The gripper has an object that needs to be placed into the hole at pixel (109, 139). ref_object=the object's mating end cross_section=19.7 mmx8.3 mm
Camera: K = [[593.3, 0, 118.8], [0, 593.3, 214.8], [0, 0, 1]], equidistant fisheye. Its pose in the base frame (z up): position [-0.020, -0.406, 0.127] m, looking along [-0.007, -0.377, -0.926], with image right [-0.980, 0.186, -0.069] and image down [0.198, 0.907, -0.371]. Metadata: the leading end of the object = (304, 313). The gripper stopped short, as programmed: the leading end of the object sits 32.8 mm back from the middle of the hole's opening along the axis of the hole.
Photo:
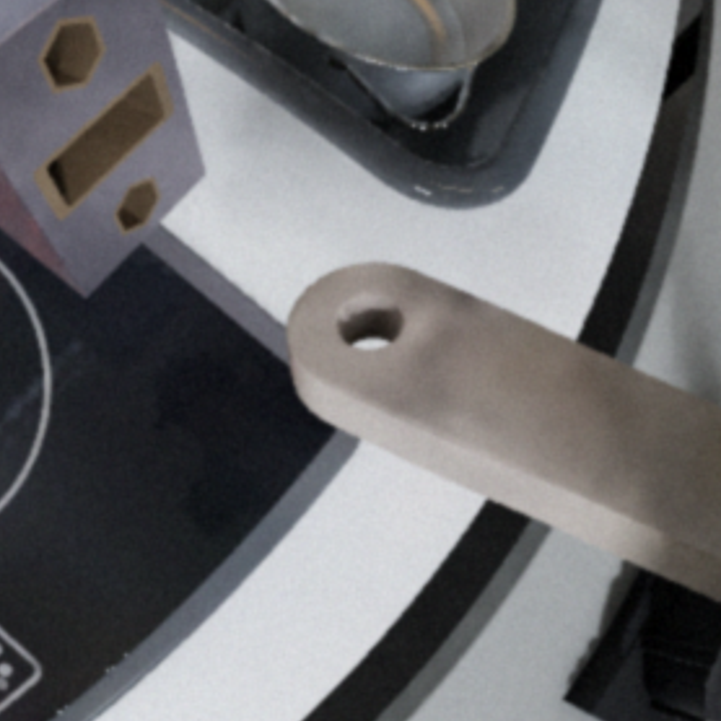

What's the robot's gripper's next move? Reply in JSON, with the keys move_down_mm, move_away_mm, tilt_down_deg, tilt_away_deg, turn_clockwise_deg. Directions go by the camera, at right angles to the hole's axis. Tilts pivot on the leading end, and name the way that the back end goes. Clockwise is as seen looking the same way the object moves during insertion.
{"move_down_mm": -6.3, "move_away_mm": -10.1, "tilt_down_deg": 7, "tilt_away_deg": 12, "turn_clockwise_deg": -9}
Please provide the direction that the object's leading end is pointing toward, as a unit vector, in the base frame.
[0.55, -0.64, -0.54]
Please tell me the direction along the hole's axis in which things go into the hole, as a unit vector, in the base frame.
[0.58, -0.75, -0.33]
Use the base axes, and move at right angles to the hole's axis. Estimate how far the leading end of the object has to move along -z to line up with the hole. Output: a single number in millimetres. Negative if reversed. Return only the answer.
-11
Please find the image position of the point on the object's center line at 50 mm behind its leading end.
(683, 486)
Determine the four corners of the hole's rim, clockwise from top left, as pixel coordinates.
(45, 167), (150, 71), (165, 116), (68, 208)
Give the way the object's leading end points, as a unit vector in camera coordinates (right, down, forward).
[-0.62, -0.27, 0.74]
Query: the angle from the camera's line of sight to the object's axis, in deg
63 deg
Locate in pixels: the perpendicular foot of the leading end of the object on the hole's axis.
(312, 254)
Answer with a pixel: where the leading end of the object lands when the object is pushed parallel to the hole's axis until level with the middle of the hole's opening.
(124, 199)
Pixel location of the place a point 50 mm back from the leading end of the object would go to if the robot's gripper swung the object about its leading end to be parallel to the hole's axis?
(633, 525)
